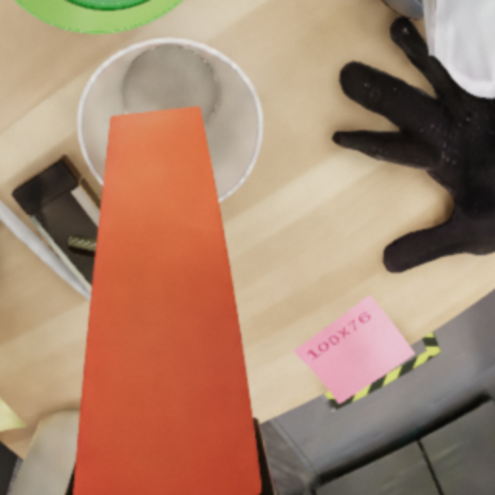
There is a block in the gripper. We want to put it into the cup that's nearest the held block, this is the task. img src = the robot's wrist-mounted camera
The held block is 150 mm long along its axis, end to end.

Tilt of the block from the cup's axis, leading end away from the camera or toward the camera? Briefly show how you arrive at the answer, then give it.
If it were straight, the block would be seen about 18° from end-on
It's seen about 35° from end-on
Its back end leans 35 - 18 = 17° away from the camera, so its leading end points toward the camera
Answer: Toward

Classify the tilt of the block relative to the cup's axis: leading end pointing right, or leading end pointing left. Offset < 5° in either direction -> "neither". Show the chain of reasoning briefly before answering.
Leading end at (160, 148)
50 mm back along its center line: (164, 236)
If it were straight, that would be at (156, 198)
The difference has a component of 8.9 px right
At about 3.15 px/mm, that's 8.9 / 3.15 = 2.8 mm
Its back end leans asin(2.8 / 50) = 3° that way, so its leading end points left
Answer: neither

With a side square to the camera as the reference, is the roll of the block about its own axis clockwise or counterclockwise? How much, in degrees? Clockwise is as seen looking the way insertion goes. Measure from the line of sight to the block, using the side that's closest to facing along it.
4° counterclockwise

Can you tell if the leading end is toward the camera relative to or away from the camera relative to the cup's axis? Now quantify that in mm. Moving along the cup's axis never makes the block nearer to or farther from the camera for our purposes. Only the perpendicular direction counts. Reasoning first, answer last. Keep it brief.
Leading end at (160, 148), cup at (169, 131)
Gap along the axis ≈ 5.8 mm
Pushed straight in, it lands at (160, 144)
Its miss has a component of 12.8 px away from the camera
Scale that way ≈ 2.29 px/mm
Offset = 12.8 / 2.29 = 5.6 mm
Answer: 5.6 mm away
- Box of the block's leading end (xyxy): [109, 104, 205, 187]
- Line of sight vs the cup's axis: 16°
